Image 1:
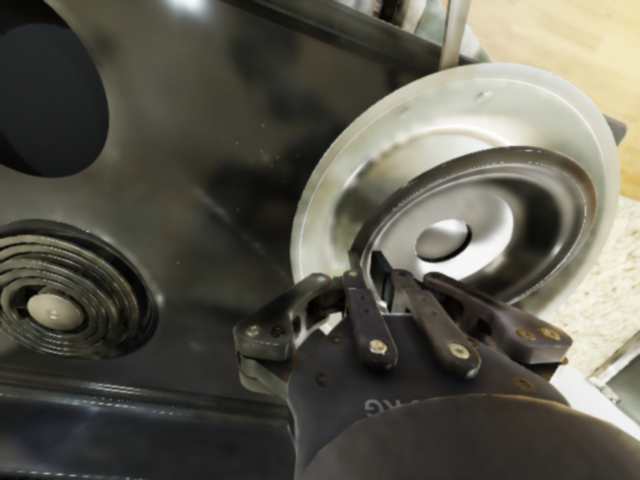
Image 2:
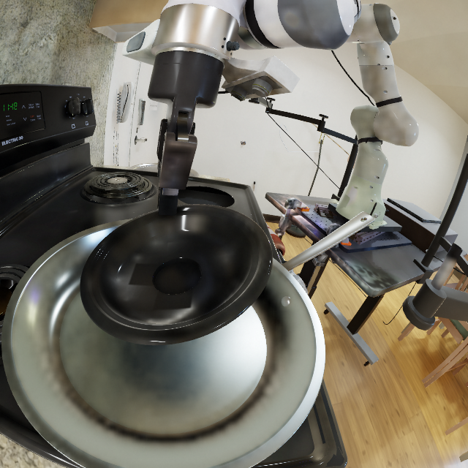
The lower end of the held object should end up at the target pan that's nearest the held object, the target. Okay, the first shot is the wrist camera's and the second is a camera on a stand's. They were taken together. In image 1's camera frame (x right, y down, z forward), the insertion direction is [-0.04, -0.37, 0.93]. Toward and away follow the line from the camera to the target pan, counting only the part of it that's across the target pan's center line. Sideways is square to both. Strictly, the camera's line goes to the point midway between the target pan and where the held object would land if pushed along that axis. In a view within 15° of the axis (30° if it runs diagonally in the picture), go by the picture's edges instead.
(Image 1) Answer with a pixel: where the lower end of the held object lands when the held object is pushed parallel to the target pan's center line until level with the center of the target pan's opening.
(435, 236)

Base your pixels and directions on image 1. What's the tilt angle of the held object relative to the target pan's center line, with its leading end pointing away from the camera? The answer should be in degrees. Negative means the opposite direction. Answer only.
-8

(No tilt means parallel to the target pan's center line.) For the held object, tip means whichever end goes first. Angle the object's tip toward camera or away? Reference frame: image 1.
away

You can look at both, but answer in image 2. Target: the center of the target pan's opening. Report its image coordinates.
(164, 298)

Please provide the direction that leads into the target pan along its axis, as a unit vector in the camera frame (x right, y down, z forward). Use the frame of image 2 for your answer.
[-0.18, 0.86, 0.48]

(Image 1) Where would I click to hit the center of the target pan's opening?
(449, 250)

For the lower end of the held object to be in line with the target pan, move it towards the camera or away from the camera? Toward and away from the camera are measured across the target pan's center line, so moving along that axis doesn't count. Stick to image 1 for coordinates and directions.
Away

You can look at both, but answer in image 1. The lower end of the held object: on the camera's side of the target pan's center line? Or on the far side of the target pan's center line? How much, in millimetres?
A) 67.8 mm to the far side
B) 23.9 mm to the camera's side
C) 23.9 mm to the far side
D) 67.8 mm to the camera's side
B

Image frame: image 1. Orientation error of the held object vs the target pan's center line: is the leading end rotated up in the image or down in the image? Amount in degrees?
Up, 12°

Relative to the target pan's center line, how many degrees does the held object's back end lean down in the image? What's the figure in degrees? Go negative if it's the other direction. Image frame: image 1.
12

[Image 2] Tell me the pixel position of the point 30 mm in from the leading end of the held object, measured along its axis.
(170, 254)

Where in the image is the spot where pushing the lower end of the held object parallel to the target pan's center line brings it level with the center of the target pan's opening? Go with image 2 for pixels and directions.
(177, 284)

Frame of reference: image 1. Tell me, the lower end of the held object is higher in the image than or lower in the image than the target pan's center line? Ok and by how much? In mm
Higher, 3.5 mm

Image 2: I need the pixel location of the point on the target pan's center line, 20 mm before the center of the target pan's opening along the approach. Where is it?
(163, 283)

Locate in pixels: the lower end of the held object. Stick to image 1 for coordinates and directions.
(440, 239)

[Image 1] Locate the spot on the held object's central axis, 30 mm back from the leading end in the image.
(457, 260)

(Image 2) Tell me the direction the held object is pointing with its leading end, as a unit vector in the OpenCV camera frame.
[0.06, 0.83, 0.56]

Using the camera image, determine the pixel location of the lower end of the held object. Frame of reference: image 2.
(177, 278)

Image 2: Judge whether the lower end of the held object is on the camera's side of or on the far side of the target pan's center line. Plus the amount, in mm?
Far side, 20.4 mm

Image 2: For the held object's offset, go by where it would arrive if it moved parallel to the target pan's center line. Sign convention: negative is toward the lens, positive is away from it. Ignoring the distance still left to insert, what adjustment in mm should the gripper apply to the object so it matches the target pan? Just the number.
-20.4

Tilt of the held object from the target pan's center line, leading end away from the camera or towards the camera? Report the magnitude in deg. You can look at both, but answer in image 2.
Away, 2°

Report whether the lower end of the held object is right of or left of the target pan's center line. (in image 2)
Right

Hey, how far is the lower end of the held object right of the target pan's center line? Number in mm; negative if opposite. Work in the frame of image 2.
12.9
